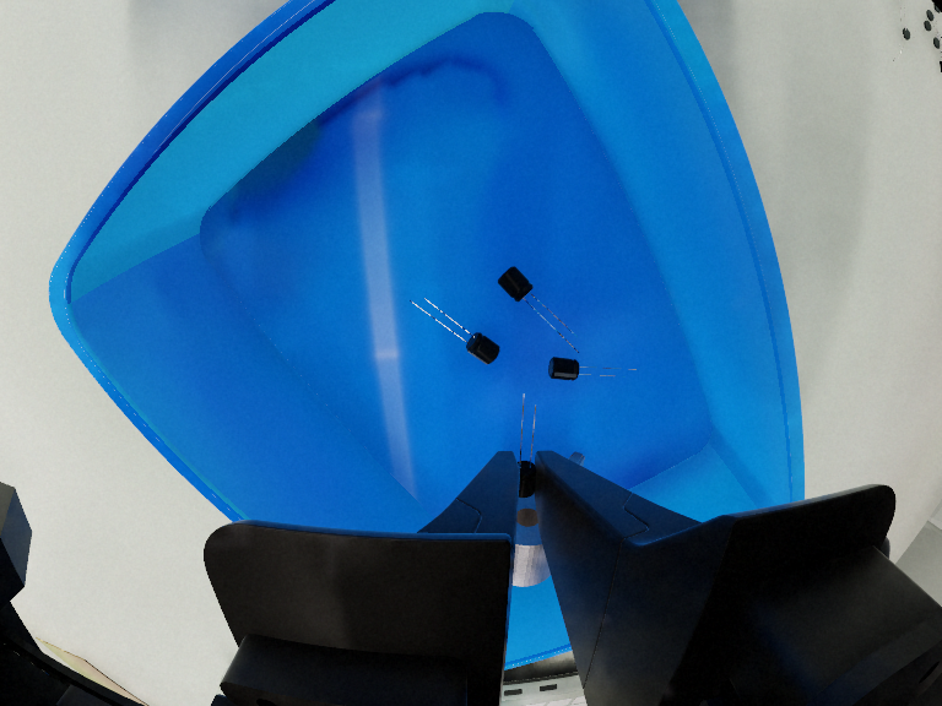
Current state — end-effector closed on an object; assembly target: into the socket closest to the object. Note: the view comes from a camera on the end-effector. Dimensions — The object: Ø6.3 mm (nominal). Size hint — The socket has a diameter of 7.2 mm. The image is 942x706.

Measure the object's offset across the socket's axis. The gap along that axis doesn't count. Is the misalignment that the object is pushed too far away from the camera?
No

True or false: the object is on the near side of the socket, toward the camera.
True

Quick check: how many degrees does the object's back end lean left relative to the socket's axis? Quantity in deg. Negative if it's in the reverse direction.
0

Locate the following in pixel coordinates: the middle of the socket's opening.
(527, 517)

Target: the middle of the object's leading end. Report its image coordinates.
(522, 490)

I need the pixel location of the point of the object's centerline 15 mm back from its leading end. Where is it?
(527, 445)

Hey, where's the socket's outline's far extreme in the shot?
(528, 508)

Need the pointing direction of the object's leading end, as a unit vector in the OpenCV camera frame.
[0.00, 0.89, 0.46]

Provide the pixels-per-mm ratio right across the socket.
3.5

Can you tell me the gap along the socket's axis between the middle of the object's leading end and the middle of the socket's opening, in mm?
16.0

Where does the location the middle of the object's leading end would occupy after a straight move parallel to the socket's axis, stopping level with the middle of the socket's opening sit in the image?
(518, 530)
